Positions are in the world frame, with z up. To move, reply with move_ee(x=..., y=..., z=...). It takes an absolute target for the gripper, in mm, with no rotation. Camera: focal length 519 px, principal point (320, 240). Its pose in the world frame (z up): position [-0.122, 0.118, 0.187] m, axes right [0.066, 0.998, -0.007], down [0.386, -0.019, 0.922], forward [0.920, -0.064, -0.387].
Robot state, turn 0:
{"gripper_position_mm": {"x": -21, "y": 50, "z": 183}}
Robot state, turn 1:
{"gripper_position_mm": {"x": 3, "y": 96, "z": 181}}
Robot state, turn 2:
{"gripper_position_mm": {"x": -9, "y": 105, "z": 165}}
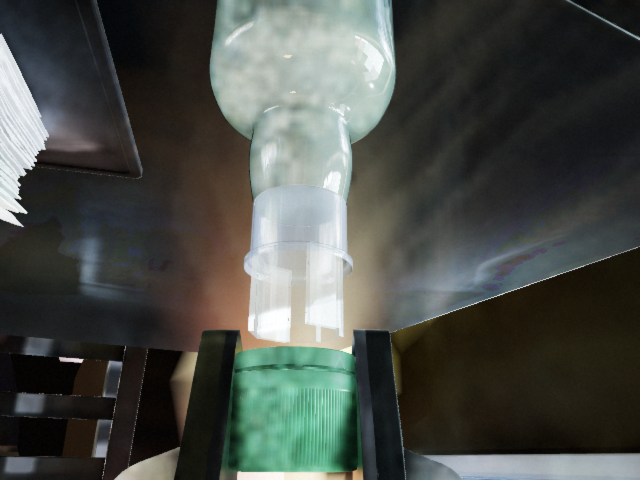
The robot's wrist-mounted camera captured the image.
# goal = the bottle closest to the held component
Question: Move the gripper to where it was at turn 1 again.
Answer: move_ee(x=3, y=96, z=181)
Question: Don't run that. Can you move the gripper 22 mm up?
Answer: move_ee(x=-9, y=105, z=187)
